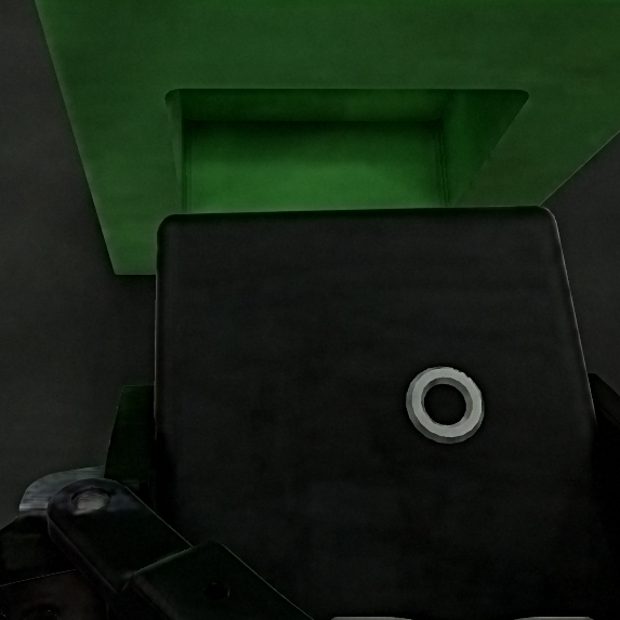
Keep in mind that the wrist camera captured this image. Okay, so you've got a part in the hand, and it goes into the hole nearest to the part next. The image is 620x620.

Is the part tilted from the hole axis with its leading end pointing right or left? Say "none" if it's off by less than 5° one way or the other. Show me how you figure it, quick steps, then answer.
Leading end at [339, 280]
50 mm back along its center line: [361, 513]
If it were straight, that would be at [351, 516]
The difference has a component of 9.8 px right
At about 5.06 px/mm, that's 9.8 / 5.06 = 1.9 mm
Its rear end leans asin(1.9 / 50) = 2° that way, so its leading end points left
Final answer: none

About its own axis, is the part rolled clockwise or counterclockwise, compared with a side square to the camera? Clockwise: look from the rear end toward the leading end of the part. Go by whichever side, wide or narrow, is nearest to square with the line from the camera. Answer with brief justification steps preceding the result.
Across its leading end, its midline runs from [170, 284] to [507, 276]
Square to the camera, that would run from [173, 295] to [514, 264]
So it's rolled about 10° clockwise
Final answer: clockwise

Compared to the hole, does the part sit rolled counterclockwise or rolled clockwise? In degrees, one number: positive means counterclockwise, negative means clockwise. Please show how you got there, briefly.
Across its leading end, its midline runs from [170, 284] to [507, 276]
Matched to the hole, that would run from [170, 283] to [506, 277]
So it's rolled about 1° counterclockwise
Final answer: 1

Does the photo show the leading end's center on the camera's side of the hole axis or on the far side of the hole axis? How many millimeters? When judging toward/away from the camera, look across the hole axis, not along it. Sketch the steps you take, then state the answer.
Leading end at [339, 280], hole at [330, 162]
Gap along the axis ≈ 32.4 mm
Pushed straight in, it lands at [331, 145]
Its miss has a component of 16.4 px towards the camera
Scale that way ≈ 1.73 px/mm
Offset = 16.4 / 1.73 = 9.5 mm
Final answer: camera's side, 9.5 mm

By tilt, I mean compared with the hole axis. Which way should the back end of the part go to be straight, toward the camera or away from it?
Away from the camera, by 7°.

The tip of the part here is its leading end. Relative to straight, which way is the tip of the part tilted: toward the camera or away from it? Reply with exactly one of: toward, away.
away
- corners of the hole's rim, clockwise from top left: [166, 88], [548, 89], [446, 214], [172, 214]
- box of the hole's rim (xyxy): [166, 88, 548, 214]
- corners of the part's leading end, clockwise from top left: [162, 208], [566, 198], [464, 331], [175, 338]
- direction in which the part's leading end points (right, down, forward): [-0.02, -0.91, 0.42]
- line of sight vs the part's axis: 67°
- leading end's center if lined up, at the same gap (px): [336, 291]
